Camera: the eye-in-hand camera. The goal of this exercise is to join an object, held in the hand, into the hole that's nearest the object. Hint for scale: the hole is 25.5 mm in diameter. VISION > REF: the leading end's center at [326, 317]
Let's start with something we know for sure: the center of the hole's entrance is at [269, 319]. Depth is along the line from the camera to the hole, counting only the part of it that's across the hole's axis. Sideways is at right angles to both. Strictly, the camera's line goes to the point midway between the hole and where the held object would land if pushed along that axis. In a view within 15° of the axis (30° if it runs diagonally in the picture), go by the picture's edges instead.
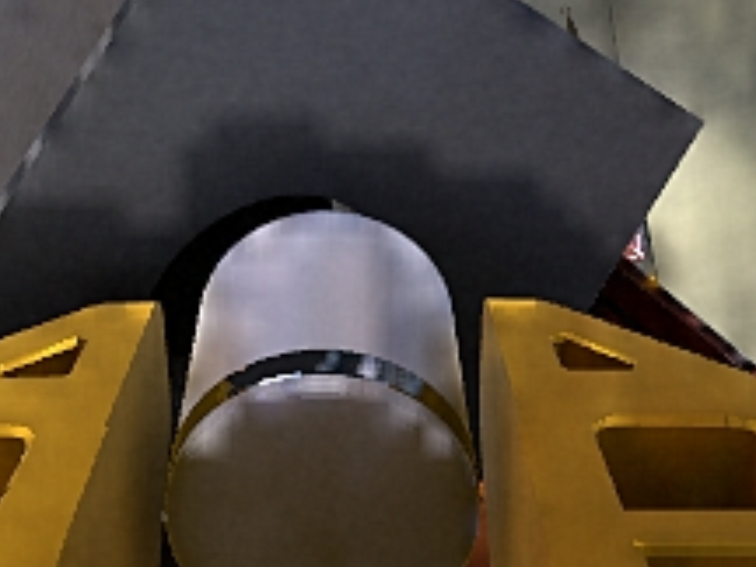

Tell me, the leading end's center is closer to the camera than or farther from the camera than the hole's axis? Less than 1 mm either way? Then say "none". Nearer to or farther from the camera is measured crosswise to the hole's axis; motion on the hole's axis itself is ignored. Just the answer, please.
Closer
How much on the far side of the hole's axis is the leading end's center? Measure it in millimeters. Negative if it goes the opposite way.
-4
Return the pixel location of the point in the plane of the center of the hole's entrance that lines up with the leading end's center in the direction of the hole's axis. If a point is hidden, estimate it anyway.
[284, 260]
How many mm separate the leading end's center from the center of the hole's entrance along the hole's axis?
10 mm
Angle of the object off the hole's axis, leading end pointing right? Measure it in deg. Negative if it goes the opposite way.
+22.2
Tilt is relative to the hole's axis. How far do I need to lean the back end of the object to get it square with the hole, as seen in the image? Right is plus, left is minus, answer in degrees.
22.2°
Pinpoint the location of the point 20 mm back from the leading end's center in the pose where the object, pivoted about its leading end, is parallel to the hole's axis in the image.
[442, 477]
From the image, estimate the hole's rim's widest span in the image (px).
280 px
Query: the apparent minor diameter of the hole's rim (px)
210 px
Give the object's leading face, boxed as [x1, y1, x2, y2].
[202, 207, 450, 421]
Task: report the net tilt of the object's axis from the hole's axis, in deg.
25.1°
